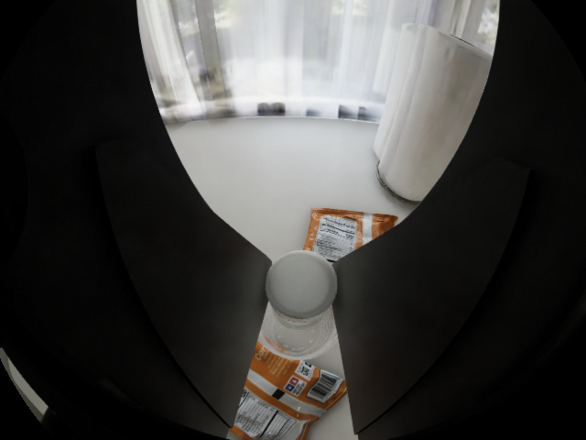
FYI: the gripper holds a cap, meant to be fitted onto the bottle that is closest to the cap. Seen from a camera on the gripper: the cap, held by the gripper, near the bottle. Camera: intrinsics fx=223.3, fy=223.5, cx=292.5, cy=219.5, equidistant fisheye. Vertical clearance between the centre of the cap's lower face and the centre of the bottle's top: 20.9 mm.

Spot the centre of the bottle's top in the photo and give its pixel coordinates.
[299, 302]
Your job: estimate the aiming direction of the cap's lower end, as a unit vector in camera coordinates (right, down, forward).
[0.01, 0.52, 0.85]
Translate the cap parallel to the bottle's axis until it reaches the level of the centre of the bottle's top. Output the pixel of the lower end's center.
[299, 301]
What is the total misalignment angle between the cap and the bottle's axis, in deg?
2 deg
